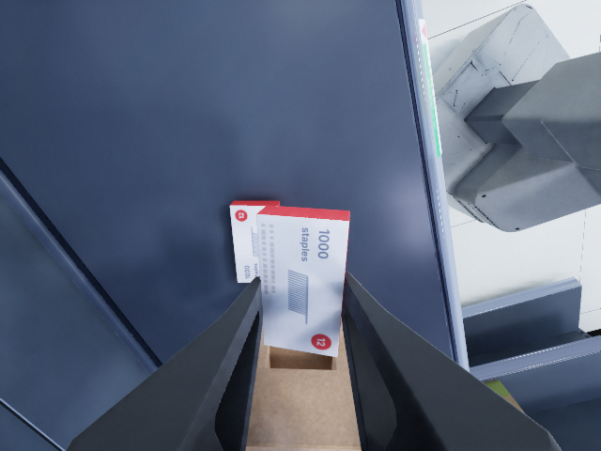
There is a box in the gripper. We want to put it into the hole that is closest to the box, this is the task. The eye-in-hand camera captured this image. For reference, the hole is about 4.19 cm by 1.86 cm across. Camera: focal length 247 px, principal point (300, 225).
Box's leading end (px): (301, 340)
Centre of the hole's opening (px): (300, 355)
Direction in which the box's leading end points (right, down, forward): [-0.01, 0.93, 0.36]
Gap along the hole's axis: 30.2 mm
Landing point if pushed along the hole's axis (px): (301, 383)
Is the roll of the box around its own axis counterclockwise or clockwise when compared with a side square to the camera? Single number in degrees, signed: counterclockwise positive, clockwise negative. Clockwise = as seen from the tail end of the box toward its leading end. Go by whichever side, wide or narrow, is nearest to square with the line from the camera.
-10
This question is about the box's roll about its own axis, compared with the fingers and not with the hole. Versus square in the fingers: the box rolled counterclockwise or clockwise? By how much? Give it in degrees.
Clockwise, 11 degrees
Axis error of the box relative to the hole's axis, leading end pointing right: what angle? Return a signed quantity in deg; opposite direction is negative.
0
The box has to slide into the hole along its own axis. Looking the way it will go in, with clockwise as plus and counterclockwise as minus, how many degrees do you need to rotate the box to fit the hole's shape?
-10°
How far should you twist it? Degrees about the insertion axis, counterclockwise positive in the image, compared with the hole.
+10
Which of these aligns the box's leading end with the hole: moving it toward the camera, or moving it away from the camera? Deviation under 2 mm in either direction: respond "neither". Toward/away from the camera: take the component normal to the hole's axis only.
Away
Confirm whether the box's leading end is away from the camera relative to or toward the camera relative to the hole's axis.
Toward
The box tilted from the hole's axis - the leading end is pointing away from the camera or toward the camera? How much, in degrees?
Toward, 1 degree
